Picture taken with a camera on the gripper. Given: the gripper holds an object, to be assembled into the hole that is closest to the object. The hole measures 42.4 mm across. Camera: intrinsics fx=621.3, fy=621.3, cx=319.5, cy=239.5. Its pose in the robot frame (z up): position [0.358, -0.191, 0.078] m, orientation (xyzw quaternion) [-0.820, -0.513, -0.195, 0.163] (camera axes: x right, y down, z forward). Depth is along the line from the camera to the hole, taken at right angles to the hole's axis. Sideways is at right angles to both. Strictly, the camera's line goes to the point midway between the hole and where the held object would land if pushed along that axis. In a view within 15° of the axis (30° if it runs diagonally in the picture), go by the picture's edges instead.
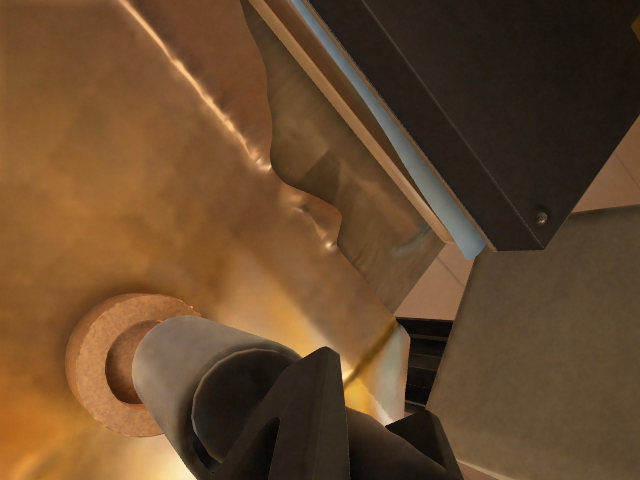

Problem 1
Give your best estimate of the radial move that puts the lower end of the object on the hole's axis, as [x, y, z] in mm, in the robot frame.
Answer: [4.0, -2.7, 0.0]

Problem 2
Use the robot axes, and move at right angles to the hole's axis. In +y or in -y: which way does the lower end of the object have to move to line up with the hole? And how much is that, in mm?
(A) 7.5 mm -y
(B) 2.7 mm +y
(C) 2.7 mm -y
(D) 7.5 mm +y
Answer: C

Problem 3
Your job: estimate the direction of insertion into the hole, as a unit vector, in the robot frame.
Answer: [0.00, 0.00, -1.00]

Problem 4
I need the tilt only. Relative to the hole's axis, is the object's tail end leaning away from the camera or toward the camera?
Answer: toward

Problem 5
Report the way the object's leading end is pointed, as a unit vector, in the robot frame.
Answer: [-0.01, 0.10, -0.99]

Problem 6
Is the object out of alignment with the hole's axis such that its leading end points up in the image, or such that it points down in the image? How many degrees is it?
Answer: 5 degrees up

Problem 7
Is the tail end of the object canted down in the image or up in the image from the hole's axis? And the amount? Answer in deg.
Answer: 5 degrees down
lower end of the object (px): (183, 366)
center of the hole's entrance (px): (151, 365)
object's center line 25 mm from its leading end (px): (197, 377)
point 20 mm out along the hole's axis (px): (162, 369)
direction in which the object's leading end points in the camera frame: [-0.41, 0.02, 0.91]
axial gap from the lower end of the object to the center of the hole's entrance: 49.8 mm
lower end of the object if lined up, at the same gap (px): (182, 378)
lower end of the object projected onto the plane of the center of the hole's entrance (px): (152, 354)
